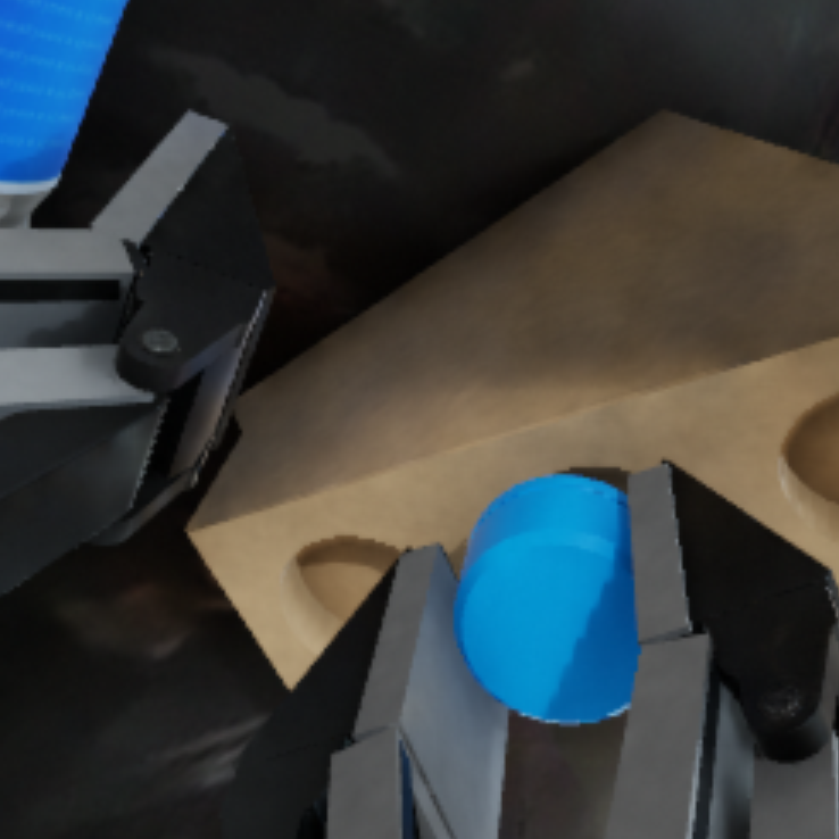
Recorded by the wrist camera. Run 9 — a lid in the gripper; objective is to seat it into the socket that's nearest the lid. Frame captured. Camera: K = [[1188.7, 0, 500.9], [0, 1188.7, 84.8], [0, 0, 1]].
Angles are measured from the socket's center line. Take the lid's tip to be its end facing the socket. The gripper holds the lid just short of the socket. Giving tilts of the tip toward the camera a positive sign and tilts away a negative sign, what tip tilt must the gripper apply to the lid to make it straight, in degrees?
+10.2°

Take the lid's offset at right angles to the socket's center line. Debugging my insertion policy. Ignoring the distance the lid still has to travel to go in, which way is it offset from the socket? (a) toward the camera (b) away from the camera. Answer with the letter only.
a

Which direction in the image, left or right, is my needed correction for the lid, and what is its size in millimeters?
Right, 5 mm

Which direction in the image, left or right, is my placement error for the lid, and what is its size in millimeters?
Left, 5 mm

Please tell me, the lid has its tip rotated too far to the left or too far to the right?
Too far to the left.

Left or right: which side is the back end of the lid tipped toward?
Right

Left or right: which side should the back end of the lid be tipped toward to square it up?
Left
